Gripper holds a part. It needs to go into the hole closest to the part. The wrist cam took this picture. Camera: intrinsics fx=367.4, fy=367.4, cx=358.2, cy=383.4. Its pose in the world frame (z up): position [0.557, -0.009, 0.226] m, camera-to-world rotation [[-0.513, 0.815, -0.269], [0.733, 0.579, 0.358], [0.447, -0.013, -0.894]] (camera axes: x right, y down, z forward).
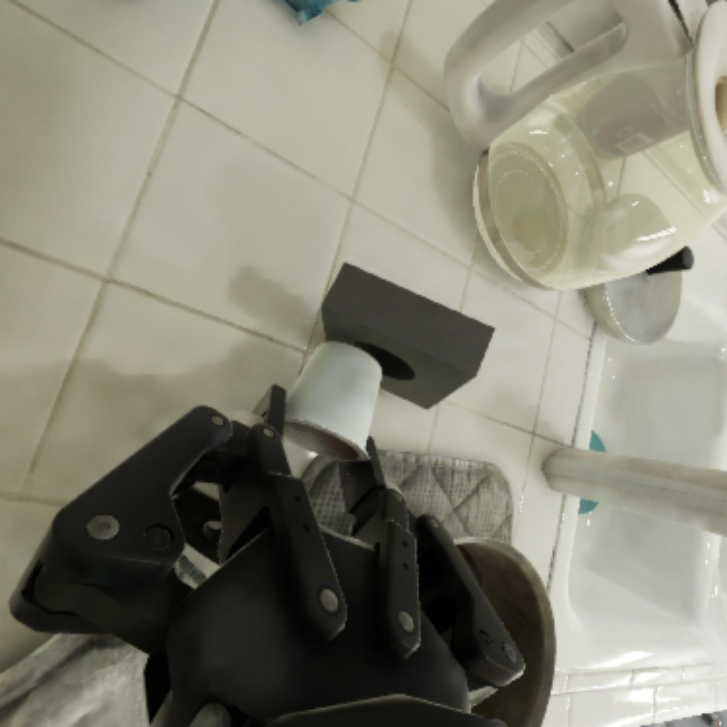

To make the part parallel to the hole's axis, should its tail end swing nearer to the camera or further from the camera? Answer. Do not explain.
further

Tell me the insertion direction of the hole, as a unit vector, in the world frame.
[-0.99, -0.12, 0.00]

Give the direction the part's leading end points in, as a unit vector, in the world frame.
[-0.97, -0.11, -0.22]

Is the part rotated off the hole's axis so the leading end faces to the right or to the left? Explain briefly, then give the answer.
Leading end at x=349, y=361
30 mm back along its center line: x=328, y=413
If it were straight, that would be at x=323, y=414
The difference has a component of 4.6 px to the right
At about 2.06 px/mm, that's 4.6 / 2.06 = 2.2 mm
Its tail end leans asin(2.2 / 30) = 4° that way, so its leading end points to the left
Answer: left

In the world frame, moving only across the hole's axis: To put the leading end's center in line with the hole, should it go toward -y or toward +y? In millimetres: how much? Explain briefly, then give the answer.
Move to the right ≈ 13.6 mm, along [-0.11, 0.92, 0.39]
Move further from the camera ≈ 0.4 mm, along [-0.05, 0.38, -0.92]
y: 13.6 × 0.92 + 0.4 × 0.38 = 12.7 mm
Answer: +y, 12.7 mm

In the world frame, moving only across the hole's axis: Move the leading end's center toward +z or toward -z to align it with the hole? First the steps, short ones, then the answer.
Move to the right ≈ 13.6 mm, along [-0.11, 0.92, 0.39]
Move further from the camera ≈ 0.4 mm, along [-0.05, 0.38, -0.92]
z: 13.6 × 0.39 + 0.4 × -0.92 = 4.9 mm
Answer: +z

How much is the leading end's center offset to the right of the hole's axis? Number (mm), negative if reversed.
-13.6

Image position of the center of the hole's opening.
x=378, y=361

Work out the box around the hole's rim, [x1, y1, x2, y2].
[343, 340, 415, 380]

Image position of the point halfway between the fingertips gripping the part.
x=314, y=424

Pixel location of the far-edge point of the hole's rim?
x=373, y=370

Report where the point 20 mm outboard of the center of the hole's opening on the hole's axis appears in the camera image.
x=362, y=395

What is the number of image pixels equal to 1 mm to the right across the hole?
1.9

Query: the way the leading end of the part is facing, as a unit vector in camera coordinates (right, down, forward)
[0.32, -0.85, 0.42]

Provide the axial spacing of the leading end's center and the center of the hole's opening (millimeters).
7.2 mm

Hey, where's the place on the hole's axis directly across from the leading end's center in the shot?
x=373, y=373

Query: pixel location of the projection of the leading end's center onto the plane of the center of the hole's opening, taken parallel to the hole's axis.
x=355, y=349
